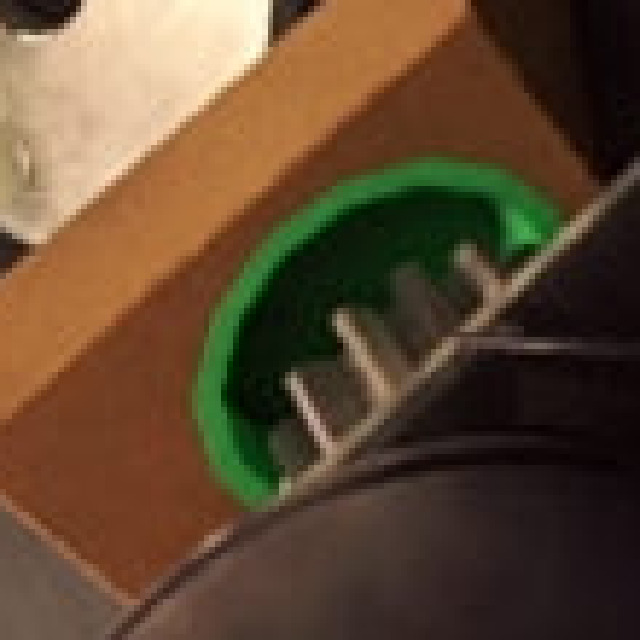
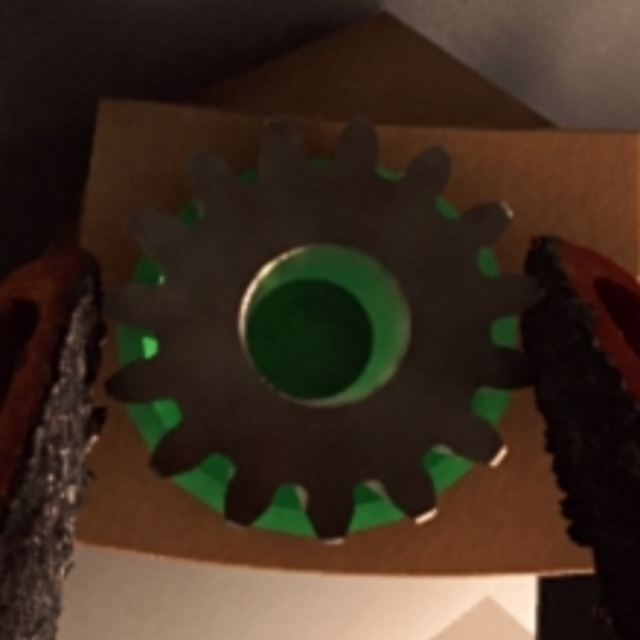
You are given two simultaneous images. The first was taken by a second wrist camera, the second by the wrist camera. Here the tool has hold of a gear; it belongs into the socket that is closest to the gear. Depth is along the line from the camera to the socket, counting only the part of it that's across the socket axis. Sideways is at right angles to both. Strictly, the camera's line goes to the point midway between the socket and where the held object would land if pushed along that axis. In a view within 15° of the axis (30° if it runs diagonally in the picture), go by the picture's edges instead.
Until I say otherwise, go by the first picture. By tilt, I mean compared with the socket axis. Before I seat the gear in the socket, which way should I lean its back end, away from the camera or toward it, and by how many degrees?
Toward the camera, by 8.0 degrees.

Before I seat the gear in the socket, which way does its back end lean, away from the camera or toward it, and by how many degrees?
Away from the camera, by 8.0 degrees.

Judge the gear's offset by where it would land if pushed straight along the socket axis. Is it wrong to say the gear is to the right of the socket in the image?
No

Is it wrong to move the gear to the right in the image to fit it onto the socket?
Yes

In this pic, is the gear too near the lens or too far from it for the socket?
Too far
